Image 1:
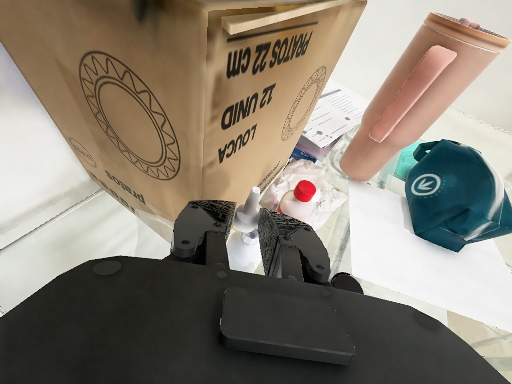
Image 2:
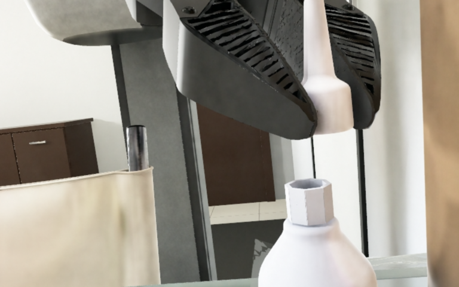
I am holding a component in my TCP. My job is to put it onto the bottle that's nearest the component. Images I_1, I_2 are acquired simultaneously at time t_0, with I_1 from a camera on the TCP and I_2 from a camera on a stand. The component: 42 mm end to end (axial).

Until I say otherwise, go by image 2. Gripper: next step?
Shift the component 0.0063 m left and 0.0069 m to the near side. Then guide it straight on.
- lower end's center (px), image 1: (245, 222)
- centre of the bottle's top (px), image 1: (252, 231)
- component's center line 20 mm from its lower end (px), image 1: (249, 208)
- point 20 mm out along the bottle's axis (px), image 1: (257, 219)
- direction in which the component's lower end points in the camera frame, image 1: [-0.21, 0.62, 0.75]
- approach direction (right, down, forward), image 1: [-0.21, 0.62, 0.76]
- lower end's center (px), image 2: (323, 131)
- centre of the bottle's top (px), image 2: (307, 183)
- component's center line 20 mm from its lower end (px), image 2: (318, 69)
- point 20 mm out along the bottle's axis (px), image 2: (302, 122)
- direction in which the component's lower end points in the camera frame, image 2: [0.11, 0.98, 0.14]
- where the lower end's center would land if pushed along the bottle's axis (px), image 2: (326, 177)
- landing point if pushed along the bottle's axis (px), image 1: (241, 231)
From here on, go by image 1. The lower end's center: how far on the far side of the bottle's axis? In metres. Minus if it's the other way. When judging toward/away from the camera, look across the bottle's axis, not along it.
-0.0039
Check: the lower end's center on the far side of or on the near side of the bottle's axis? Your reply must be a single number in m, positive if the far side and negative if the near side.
-0.0039
